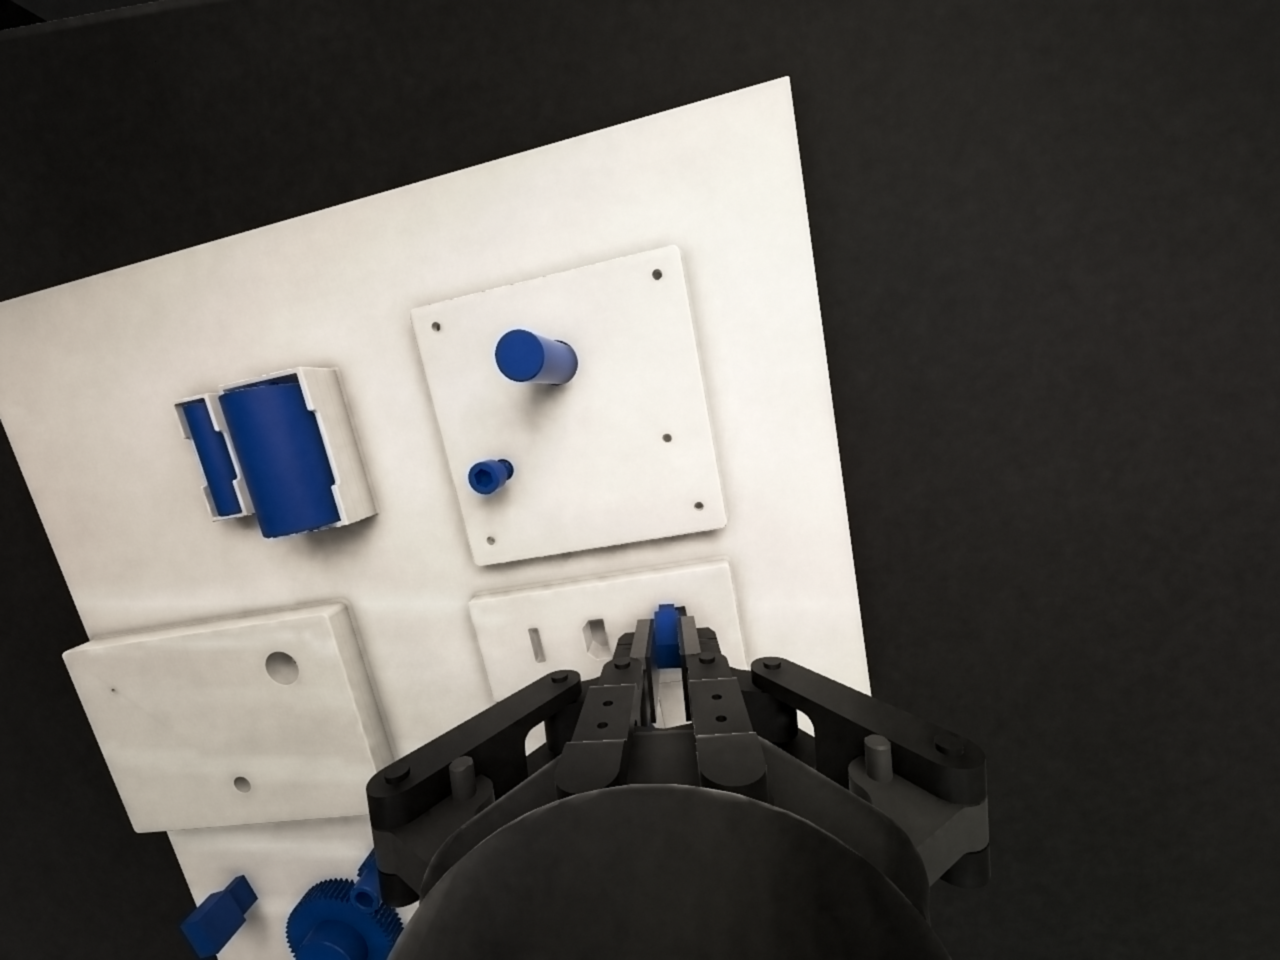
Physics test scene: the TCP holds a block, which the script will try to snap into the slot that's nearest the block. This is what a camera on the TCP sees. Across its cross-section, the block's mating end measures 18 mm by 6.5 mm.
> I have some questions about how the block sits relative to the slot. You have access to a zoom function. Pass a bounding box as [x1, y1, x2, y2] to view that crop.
[610, 560, 730, 680]
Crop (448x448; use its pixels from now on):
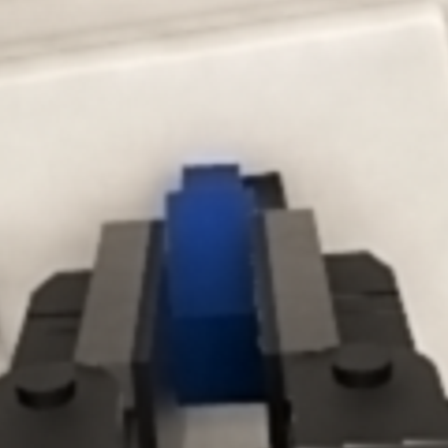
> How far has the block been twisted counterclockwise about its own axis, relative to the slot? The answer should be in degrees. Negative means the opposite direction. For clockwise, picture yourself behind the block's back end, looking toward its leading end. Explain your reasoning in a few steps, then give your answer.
Across its leading end, its midline runs from (187, 241) to (244, 239)
Matched to the slot, that would run from (187, 244) to (244, 235)
So it's rolled about 7° clockwise
Final answer: -7
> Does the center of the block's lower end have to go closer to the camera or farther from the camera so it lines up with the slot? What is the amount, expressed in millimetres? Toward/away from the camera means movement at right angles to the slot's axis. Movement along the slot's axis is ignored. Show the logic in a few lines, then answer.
Leading end at (215, 240), slot at (262, 256)
Gap along the axis ≈ 2.0 mm
Pushed straight in, it lands at (216, 232)
Its miss has a component of 18.2 px closer to the camera
Scale that way ≈ 8.15 px/mm
Offset = 18.2 / 8.15 = 2.2 mm
Final answer: Farther, 2.2 mm
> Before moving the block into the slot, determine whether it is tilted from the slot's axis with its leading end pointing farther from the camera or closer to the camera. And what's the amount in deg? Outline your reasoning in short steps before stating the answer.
If it were straight, the block would be seen about 27° from end-on
It's seen about 26° from end-on
Its back end leans 27 - 26 = 1° closer to the camera, so its leading end points farther from the camera
Final answer: Farther, 1 degree
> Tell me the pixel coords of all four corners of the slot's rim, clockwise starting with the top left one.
(214, 181), (280, 172), (310, 330), (245, 338)
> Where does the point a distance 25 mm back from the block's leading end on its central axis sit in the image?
(217, 354)
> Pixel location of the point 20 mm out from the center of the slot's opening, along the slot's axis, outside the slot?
(256, 349)
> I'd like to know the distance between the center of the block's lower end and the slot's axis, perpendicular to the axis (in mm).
5.9 mm
